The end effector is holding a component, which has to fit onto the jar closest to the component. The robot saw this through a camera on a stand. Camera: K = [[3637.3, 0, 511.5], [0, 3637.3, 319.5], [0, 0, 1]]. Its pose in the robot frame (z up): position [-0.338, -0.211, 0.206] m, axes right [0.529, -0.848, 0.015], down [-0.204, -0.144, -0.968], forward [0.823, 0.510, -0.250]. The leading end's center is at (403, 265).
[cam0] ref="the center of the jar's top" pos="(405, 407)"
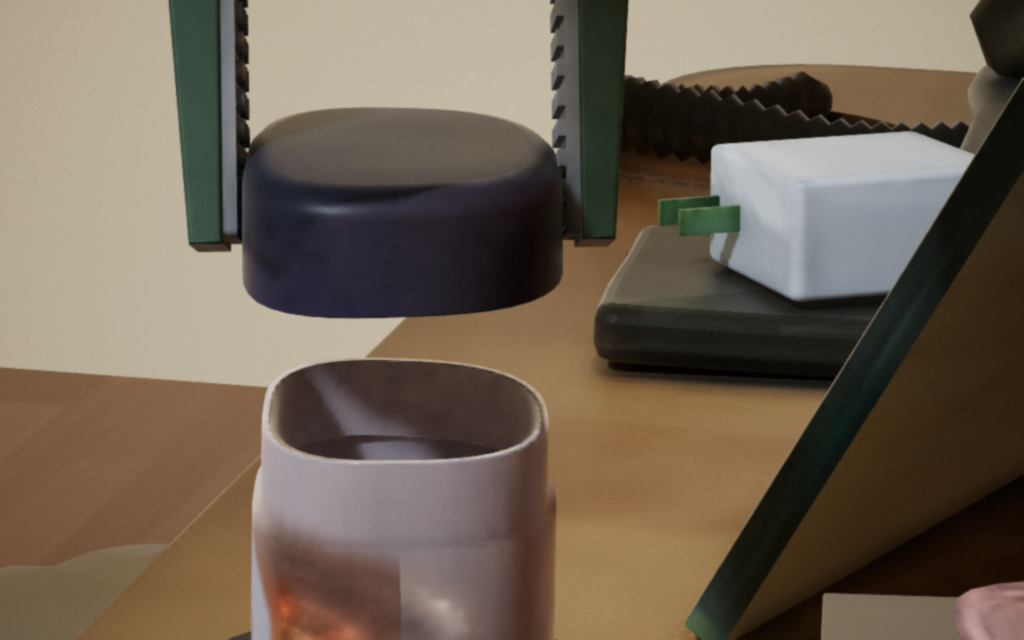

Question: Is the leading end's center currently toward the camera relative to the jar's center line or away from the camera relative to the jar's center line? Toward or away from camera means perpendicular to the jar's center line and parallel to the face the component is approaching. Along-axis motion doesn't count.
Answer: away

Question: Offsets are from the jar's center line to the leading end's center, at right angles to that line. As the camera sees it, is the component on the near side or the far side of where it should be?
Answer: the far side
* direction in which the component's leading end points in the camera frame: [-0.01, 0.97, 0.26]

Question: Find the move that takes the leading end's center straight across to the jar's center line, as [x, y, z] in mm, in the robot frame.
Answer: [-3.2, -2.7, 0.0]

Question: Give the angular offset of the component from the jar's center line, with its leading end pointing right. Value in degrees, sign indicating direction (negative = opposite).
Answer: 0

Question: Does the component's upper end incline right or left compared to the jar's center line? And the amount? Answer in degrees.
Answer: 0 deg

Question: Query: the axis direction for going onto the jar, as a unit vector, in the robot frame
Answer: [0.00, 0.00, -1.00]
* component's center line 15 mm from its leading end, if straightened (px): (404, 161)
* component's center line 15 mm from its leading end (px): (403, 162)

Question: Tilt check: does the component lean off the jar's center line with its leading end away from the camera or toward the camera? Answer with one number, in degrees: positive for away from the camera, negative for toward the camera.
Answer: 0

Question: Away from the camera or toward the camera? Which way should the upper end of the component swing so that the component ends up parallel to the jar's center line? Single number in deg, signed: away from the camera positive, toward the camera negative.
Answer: 0
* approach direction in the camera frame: [-0.01, 0.97, 0.25]
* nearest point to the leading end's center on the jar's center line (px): (406, 272)
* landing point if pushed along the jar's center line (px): (402, 399)
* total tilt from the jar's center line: 1 deg
